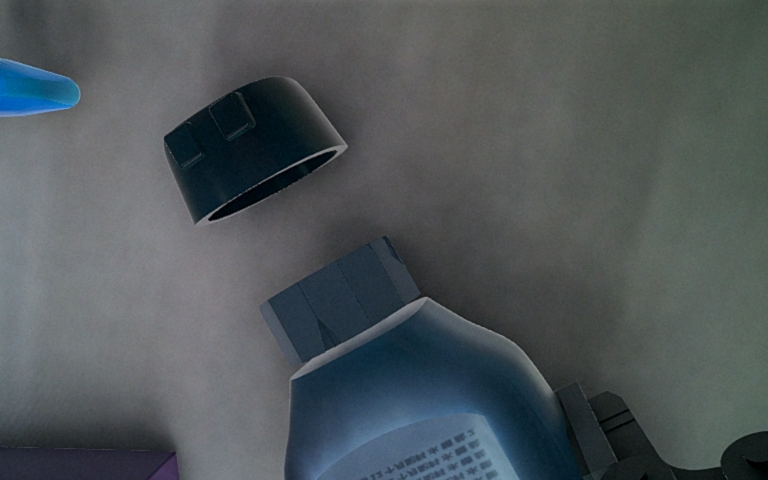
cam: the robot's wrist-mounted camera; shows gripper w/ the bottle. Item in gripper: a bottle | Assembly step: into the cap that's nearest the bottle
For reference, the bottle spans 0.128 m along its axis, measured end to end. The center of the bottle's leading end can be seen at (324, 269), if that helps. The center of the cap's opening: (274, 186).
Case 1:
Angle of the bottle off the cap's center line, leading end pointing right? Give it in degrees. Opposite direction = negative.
1
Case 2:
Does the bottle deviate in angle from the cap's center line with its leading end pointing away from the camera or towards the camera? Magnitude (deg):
7° away
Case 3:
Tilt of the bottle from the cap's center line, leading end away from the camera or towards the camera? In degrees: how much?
7° away
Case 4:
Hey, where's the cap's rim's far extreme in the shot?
(277, 191)
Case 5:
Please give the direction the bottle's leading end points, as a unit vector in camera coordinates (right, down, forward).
[-0.49, -0.87, 0.04]
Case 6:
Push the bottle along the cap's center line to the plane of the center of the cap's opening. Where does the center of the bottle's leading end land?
(275, 184)
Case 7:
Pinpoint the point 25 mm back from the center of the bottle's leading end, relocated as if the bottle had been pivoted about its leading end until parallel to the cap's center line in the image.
(374, 358)
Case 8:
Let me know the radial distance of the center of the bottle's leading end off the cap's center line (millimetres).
2.0
